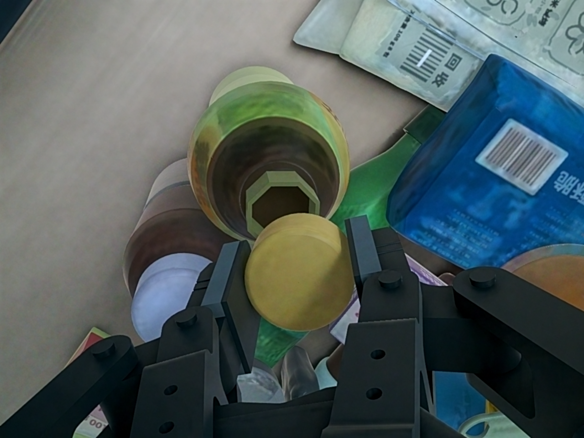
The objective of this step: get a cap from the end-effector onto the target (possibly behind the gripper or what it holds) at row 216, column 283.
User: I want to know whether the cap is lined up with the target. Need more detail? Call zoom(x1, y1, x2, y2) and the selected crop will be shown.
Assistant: zoom(200, 190, 410, 400)
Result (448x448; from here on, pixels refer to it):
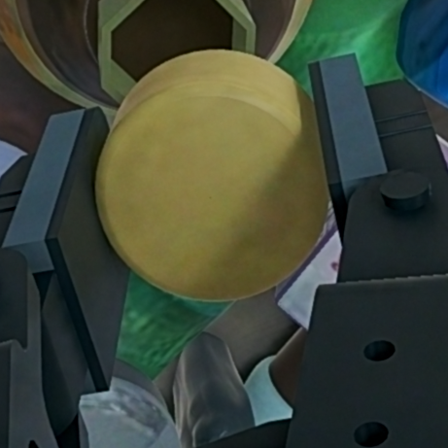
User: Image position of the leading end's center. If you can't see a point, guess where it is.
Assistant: [219, 153]
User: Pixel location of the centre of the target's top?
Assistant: [178, 57]
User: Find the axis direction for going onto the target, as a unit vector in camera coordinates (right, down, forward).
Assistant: [-0.12, -0.35, 0.93]
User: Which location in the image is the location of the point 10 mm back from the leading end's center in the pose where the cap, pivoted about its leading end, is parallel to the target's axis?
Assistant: [229, 185]
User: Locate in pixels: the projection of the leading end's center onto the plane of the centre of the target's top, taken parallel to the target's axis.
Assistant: [201, 97]
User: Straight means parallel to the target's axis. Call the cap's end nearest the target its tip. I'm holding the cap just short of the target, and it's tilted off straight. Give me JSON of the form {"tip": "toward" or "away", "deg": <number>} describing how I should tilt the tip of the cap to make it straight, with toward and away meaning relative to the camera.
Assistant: {"tip": "toward", "deg": 9}
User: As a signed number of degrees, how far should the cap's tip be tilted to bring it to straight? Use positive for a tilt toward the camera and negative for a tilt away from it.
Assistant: +9°
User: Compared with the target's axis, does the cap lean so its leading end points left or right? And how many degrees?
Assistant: right, 9°
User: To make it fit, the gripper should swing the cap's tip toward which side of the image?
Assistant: Left
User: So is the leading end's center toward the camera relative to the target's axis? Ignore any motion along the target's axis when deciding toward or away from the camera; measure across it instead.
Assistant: no
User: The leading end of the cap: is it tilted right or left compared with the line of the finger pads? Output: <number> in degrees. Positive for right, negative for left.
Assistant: +1
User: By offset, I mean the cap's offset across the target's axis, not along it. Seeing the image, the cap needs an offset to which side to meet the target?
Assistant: The left
